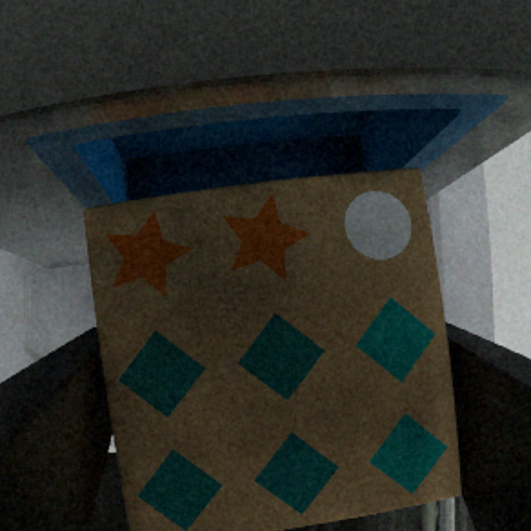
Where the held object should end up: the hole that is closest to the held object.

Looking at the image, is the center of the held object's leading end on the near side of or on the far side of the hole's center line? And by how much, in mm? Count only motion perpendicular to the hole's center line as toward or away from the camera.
Far side, 11 mm

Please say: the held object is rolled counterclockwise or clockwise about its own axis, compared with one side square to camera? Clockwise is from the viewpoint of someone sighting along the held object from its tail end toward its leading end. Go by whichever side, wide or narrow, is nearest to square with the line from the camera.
Clockwise

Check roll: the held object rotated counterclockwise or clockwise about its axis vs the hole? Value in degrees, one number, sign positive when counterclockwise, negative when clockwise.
0.2

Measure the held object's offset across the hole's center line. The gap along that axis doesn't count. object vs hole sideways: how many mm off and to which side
4 mm, left

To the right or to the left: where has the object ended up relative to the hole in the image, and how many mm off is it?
To the left, 4 mm

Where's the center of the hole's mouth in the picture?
[260, 175]

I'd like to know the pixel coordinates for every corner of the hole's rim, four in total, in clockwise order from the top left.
[70, 144], [467, 108], [368, 198], [129, 226]

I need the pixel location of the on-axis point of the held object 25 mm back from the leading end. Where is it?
[263, 332]

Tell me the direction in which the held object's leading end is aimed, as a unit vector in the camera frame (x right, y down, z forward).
[-0.13, -0.99, -0.02]

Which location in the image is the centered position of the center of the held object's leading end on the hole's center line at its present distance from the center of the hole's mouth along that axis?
[264, 201]

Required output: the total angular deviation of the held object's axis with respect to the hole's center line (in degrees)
0.2°

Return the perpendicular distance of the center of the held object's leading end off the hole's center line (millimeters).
12 mm
